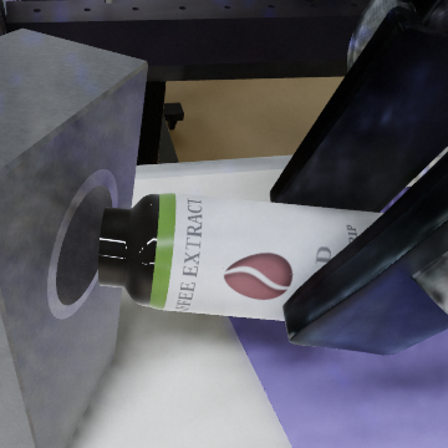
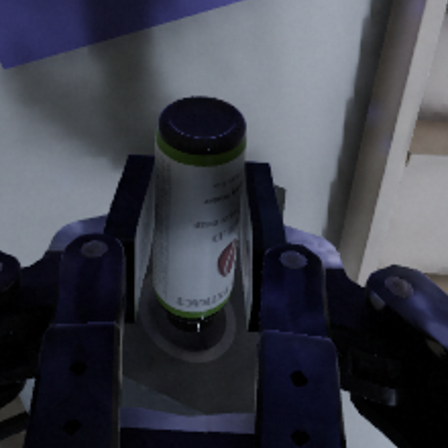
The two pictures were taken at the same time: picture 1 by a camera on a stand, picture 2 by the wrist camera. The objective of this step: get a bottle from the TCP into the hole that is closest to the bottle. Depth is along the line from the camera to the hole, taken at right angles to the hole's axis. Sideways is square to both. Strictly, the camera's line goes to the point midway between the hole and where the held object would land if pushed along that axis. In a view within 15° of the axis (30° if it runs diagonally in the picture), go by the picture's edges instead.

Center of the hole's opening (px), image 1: [87, 247]
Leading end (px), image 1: [103, 246]
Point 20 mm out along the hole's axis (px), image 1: [175, 278]
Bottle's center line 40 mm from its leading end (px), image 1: [295, 264]
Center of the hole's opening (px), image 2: [187, 310]
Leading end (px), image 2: [191, 308]
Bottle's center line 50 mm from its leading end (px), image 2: [198, 179]
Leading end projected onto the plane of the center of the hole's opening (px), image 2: [186, 316]
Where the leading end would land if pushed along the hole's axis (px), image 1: [86, 241]
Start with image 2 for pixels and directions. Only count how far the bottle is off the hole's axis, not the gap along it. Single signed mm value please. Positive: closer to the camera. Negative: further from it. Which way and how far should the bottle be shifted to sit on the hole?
-1.9
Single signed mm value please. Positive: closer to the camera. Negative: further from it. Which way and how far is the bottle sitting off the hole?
1.9
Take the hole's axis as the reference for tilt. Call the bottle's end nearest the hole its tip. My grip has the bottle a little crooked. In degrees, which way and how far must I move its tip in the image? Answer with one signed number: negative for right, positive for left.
17°
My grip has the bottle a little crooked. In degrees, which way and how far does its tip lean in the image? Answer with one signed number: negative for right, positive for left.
-17°
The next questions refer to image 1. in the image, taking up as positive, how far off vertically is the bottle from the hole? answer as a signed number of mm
+1.2 mm
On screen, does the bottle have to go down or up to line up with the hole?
Down
